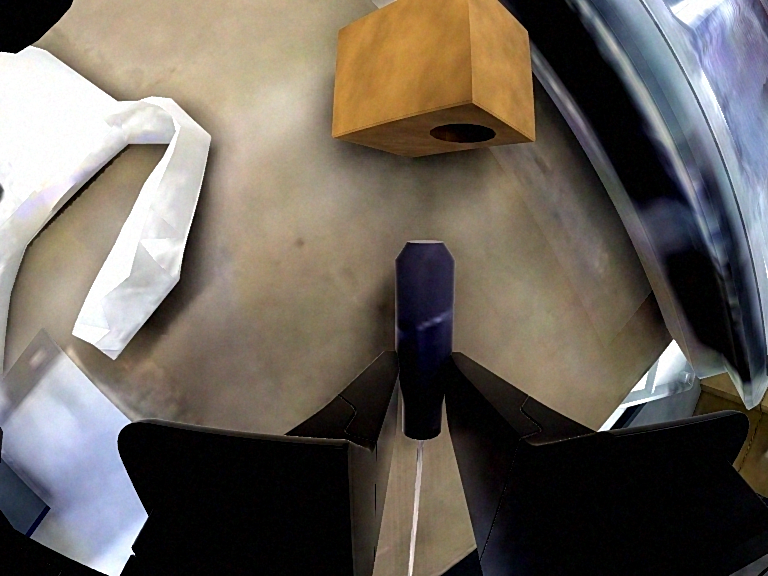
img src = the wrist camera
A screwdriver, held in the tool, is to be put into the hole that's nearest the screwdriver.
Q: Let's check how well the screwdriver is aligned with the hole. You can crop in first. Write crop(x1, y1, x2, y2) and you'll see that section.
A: crop(170, 0, 630, 460)
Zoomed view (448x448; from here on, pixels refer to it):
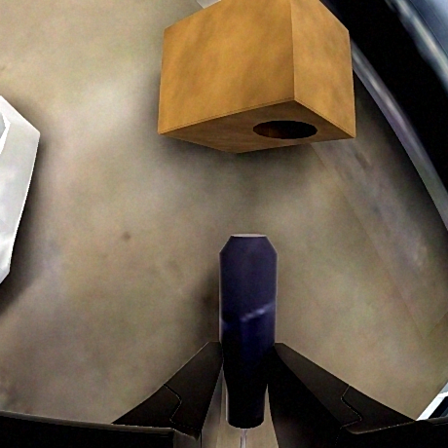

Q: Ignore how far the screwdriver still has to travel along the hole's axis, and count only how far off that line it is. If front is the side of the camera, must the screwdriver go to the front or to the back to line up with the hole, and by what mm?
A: To the front, 4.6 mm.

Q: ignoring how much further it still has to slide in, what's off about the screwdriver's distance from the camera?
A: it's too far

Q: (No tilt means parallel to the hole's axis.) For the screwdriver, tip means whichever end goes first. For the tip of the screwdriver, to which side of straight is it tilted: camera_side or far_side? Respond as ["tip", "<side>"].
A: ["tip", "camera_side"]

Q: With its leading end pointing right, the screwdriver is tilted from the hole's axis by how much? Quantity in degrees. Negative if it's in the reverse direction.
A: -1

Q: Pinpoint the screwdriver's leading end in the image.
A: [248, 235]

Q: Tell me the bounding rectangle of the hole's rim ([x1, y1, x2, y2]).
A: [253, 120, 317, 138]

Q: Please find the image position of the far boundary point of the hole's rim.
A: [283, 139]

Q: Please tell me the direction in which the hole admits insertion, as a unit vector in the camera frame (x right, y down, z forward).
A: [0.03, -0.99, -0.10]

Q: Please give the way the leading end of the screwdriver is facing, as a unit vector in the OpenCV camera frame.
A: [-0.01, -0.98, -0.21]

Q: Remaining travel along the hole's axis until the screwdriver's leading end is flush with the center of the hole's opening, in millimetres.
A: 27.8 mm

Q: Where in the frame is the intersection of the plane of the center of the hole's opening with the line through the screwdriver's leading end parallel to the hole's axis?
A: [250, 134]

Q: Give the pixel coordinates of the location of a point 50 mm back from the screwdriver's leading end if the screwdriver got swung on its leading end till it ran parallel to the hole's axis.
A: [240, 409]
